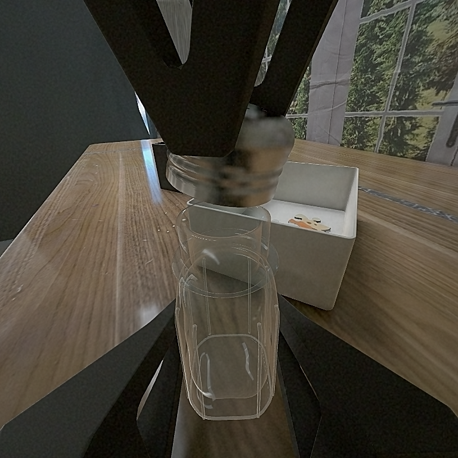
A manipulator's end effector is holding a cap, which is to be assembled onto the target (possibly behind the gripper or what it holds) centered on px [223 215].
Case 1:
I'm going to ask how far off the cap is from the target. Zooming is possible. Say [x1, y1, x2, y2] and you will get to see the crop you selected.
[120, 80, 320, 280]
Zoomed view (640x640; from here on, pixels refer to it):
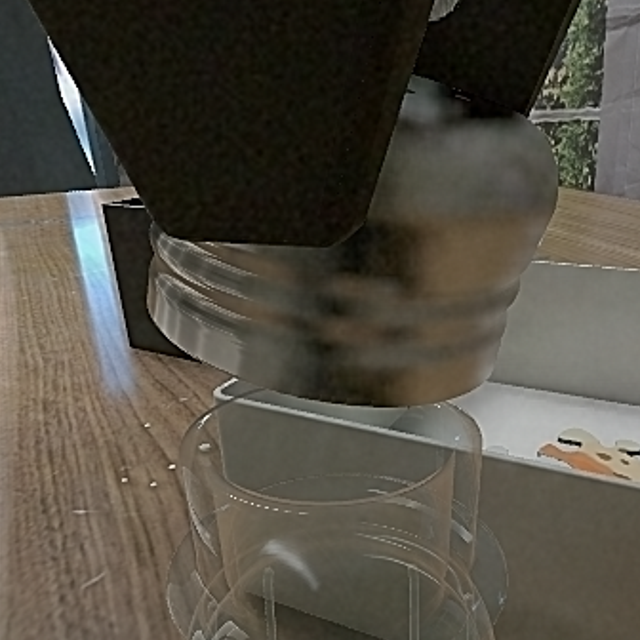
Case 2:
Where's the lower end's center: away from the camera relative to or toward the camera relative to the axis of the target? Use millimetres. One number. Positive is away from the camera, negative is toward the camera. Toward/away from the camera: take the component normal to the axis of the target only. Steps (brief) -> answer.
Lower end at [326, 319], target at [331, 434]
Gap along the axis ≈ 10.7 mm
Pushed straight on, it lands at [331, 418]
Its miss has a component of 15.8 px away from the camera
Scale that way ≈ 4.34 px/mm
Offset = 15.8 / 4.34 = 3.6 mm
=> 3.6
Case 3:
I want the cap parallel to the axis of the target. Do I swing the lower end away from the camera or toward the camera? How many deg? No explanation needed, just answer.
Toward, 5 degrees
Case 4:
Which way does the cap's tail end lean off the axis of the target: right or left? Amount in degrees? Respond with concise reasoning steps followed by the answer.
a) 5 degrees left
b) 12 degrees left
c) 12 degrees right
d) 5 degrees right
Lower end at [326, 319]
10 mm back along its center line: [345, 213]
If it were straight, that would be at [321, 209]
The difference has a component of 23.8 px right
At about 11.24 px/mm, that's 23.8 / 11.24 = 2.1 mm
Its tail end leans asin(2.1 / 10) = 12° that way, so its lower end points left
=> c
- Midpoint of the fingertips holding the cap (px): [364, 209]
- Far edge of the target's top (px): [328, 376]
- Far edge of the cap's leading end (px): [326, 262]
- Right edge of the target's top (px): [481, 427]
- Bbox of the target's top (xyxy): [179, 376, 481, 518]
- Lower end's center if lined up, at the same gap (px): [326, 331]
